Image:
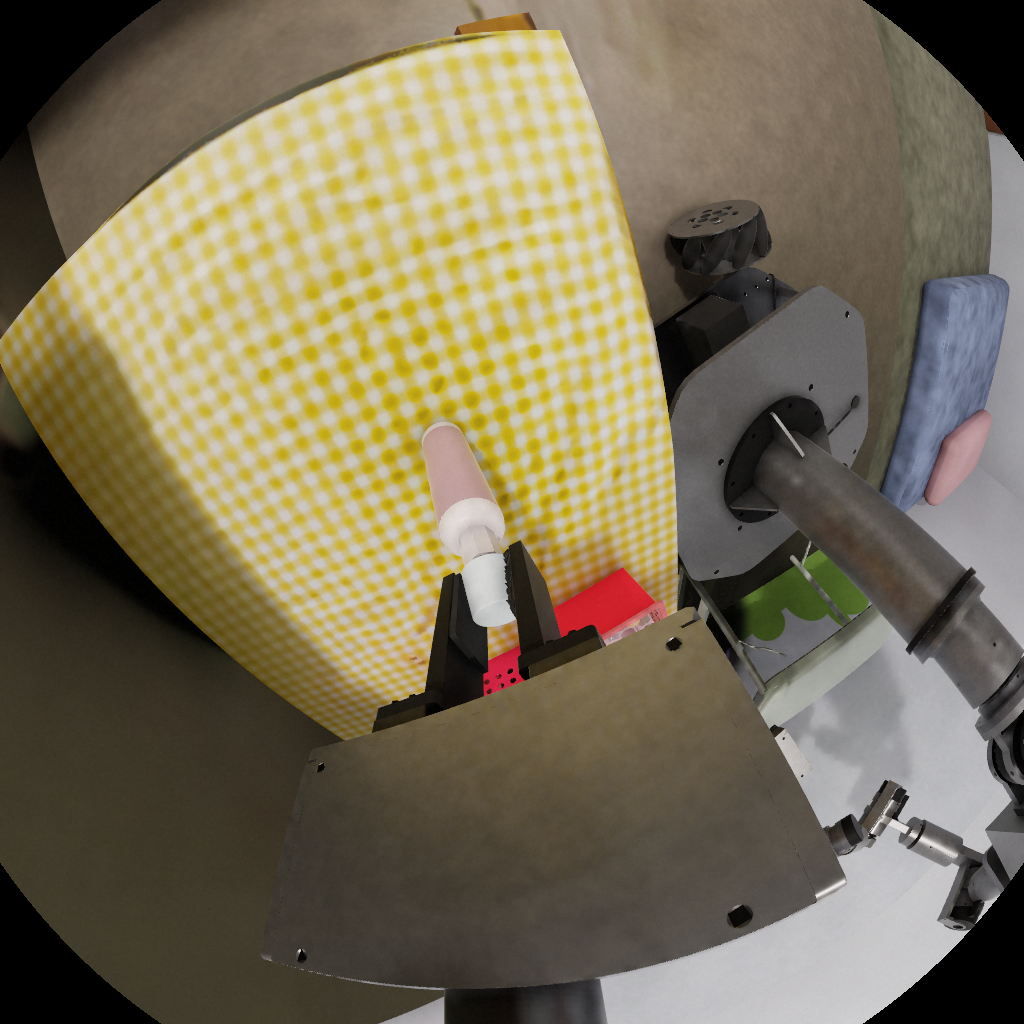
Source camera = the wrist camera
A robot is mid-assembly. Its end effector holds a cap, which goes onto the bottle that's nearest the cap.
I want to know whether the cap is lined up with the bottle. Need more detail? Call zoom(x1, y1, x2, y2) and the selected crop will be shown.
zoom(400, 510, 530, 640)
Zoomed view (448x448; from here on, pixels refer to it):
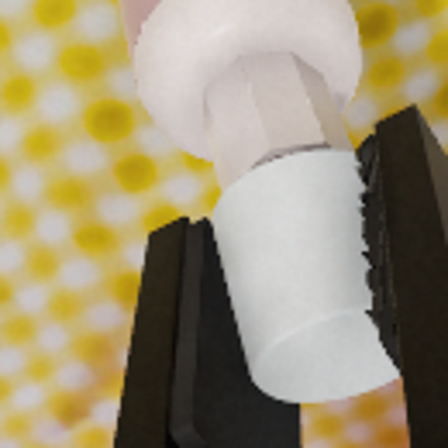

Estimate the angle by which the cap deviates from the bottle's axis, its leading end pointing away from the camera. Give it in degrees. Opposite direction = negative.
-13

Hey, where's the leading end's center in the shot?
(299, 202)

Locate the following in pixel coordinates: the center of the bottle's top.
(295, 195)

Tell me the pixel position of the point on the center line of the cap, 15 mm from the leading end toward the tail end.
(325, 291)

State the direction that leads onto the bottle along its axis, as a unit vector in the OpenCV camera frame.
[-0.27, -0.57, 0.77]

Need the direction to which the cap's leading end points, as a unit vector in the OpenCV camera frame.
[-0.27, -0.74, 0.62]

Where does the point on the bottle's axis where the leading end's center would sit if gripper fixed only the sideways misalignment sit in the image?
(302, 214)

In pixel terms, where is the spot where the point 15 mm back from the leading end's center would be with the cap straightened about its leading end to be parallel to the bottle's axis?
(325, 276)

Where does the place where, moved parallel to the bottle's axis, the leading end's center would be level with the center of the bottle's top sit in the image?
(293, 182)
